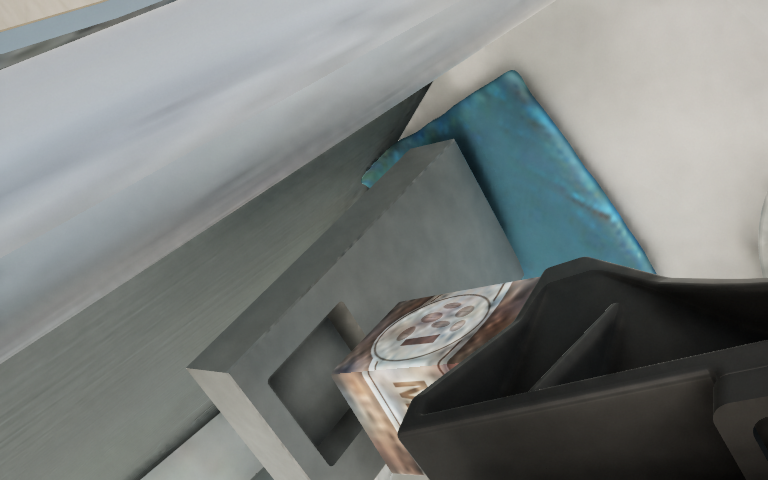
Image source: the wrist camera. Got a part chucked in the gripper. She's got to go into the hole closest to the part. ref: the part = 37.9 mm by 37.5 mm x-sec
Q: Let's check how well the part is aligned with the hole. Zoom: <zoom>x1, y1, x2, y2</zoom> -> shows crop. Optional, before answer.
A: <zoom>220, 200, 500, 480</zoom>
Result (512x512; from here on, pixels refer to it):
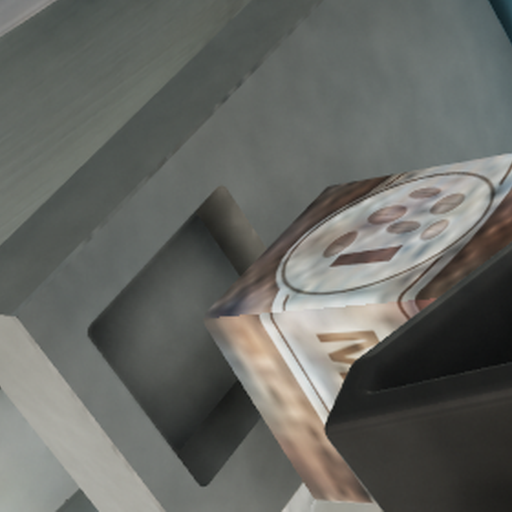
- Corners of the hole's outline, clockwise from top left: [222, 181], [324, 336], [203, 491], [84, 331]
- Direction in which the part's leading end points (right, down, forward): [-0.67, 0.18, 0.71]
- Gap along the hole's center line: 24.2 mm

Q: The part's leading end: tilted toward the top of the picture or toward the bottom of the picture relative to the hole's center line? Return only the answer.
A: Down

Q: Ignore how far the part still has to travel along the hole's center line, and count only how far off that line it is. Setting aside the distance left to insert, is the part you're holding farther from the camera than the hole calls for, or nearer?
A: Farther

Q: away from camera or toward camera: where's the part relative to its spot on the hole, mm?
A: away from camera, 4.6 mm

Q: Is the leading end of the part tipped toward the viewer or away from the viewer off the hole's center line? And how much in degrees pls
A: 0°

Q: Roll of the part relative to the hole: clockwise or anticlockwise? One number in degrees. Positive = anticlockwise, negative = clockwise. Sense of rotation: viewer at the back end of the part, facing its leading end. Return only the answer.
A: -6

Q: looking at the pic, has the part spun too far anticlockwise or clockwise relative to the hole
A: clockwise
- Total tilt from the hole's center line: 7°
